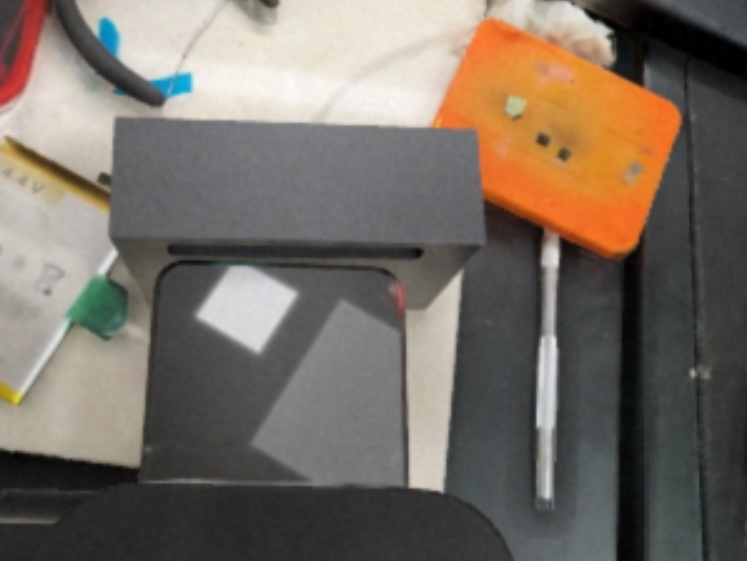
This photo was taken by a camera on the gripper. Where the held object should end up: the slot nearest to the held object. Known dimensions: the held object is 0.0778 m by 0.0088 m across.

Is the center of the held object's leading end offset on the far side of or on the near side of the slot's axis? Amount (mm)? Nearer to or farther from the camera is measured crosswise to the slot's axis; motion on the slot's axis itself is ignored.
Unclear from this view: probably between 4.0 mm to the near side and 6.0 mm to the far side. I'd look again from closer, or from another side.
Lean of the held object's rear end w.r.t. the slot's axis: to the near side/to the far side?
near side
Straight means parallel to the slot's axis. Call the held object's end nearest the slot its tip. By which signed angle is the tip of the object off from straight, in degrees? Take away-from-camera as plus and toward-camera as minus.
+2°
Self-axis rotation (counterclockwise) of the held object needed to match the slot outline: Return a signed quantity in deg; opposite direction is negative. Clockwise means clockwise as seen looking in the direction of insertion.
-1
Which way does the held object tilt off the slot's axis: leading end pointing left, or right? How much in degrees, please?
2 deg right
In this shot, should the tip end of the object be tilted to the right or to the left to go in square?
It should be tilted to the left.
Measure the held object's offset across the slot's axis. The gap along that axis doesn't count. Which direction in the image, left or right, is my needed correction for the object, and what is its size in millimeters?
Right, 5.0 mm
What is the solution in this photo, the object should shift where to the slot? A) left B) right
B
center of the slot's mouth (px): (297, 252)
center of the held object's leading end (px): (281, 265)
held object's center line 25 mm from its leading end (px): (279, 341)
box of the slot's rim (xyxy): [168, 244, 424, 259]
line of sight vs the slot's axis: 70 deg
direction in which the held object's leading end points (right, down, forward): [0.00, -0.96, 0.27]
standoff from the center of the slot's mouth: 3.1 mm
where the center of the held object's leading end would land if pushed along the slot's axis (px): (281, 256)
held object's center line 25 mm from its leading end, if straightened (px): (282, 342)
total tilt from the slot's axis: 3 deg
